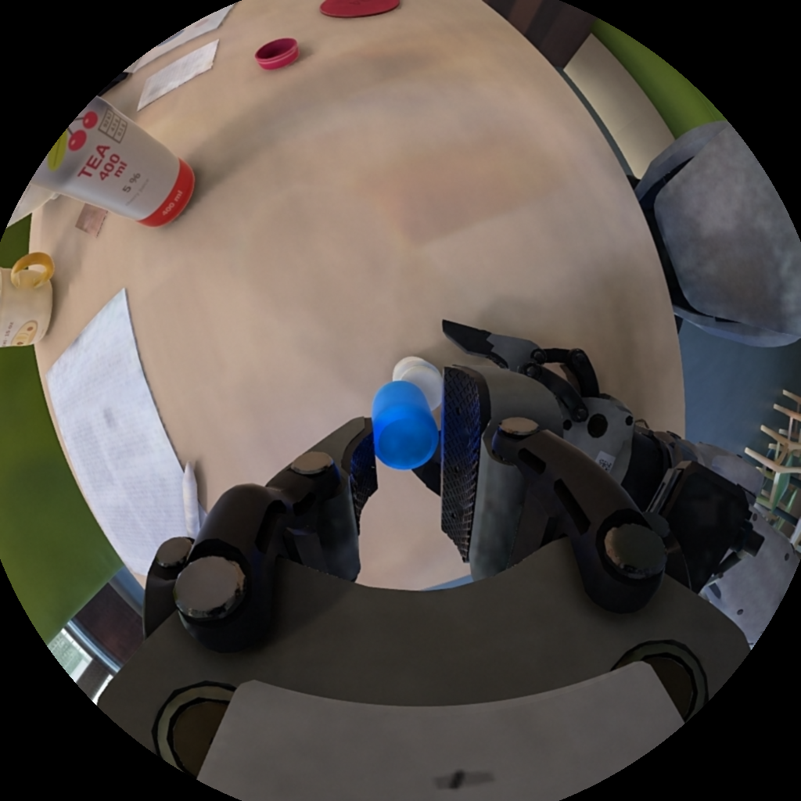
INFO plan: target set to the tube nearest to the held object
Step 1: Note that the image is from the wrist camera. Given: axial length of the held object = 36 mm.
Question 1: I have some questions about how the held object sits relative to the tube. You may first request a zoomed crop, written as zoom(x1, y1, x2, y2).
zoom(300, 300, 470, 470)
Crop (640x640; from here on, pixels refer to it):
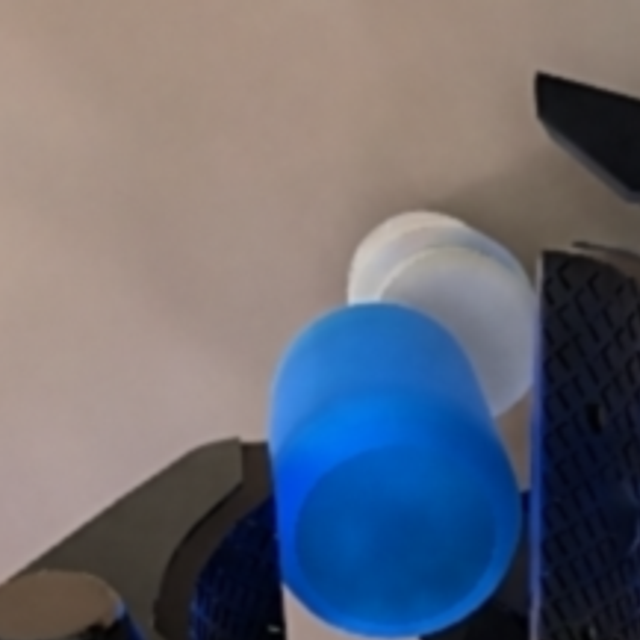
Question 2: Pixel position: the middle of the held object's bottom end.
(374,401)
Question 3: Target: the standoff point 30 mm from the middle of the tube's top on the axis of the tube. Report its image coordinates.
(492,393)
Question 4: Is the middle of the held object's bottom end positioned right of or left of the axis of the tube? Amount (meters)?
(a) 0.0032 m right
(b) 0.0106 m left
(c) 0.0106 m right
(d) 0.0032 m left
b
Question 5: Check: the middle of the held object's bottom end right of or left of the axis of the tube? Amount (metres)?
0.0106 m left
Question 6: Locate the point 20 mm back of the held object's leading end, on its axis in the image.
(384,468)
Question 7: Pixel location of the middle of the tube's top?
(459,342)
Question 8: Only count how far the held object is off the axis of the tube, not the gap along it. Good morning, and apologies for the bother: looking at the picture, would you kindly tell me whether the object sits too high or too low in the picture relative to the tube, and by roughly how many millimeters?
Too low, by 6.3 mm
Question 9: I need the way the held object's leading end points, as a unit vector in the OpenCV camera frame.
[-0.05, -0.32, 0.95]
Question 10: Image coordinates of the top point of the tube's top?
(460,252)
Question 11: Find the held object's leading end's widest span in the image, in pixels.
206
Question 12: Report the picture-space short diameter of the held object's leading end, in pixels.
192
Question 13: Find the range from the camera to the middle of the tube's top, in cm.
13.8 cm
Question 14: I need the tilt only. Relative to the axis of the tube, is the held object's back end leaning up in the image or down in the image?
down
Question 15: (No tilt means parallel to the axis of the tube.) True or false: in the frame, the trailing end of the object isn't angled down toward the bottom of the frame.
False
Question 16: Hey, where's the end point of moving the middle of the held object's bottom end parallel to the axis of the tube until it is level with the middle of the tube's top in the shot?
(373,392)
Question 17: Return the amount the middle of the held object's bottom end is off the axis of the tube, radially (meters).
0.0123
